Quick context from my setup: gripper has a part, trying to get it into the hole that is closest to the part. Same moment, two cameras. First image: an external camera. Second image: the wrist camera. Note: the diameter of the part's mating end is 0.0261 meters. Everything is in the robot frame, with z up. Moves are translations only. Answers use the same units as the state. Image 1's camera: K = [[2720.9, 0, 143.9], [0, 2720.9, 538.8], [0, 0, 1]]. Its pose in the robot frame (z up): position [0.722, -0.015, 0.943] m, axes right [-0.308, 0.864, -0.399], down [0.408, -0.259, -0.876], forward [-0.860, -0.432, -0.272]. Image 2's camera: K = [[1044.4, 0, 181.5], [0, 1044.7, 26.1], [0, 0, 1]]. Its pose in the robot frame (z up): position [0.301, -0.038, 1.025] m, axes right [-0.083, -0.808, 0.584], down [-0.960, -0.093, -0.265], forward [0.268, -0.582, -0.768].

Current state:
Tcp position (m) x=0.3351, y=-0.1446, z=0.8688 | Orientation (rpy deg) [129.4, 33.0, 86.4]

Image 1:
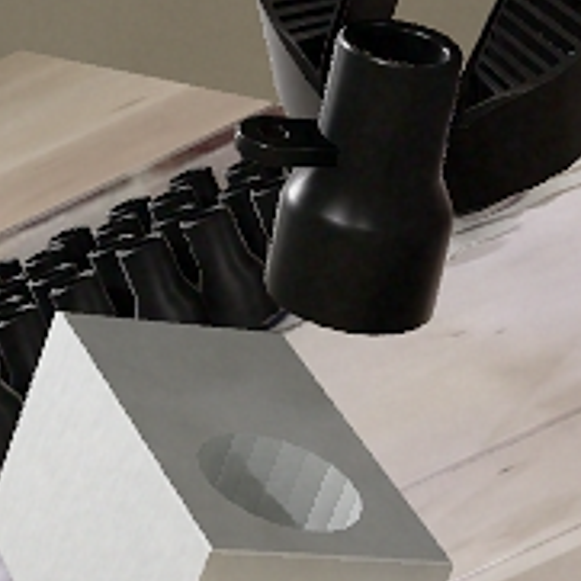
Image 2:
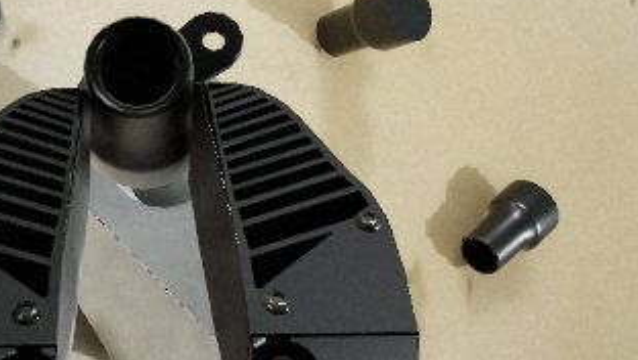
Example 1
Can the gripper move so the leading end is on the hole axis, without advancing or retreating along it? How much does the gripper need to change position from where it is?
x=0.0002, y=0.0005, z=-0.0005
